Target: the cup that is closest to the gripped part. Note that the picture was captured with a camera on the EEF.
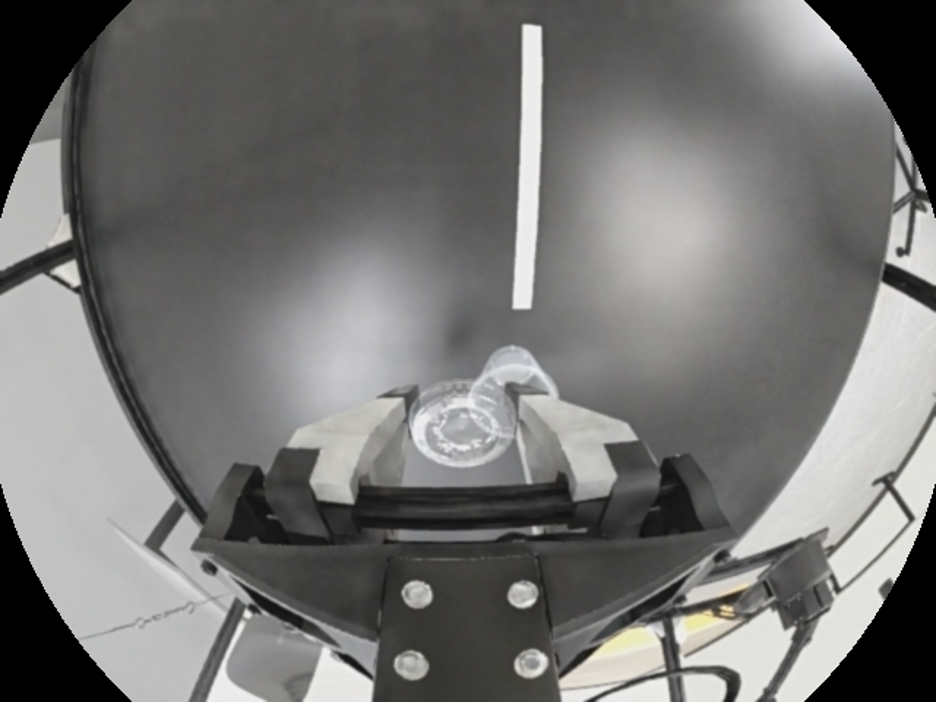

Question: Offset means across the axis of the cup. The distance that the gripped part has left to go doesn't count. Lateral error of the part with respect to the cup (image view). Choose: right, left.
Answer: Left
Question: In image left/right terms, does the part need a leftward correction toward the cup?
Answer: No
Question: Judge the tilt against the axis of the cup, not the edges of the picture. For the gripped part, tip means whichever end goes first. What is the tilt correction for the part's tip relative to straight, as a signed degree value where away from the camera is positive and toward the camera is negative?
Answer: +3°
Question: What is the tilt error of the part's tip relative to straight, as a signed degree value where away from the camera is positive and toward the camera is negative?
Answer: -3°
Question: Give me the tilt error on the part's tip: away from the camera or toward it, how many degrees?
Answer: Toward the camera, 3°
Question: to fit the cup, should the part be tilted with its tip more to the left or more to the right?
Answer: right
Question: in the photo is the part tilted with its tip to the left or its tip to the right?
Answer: left
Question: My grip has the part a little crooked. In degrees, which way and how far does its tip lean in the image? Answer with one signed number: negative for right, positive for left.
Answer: 6°
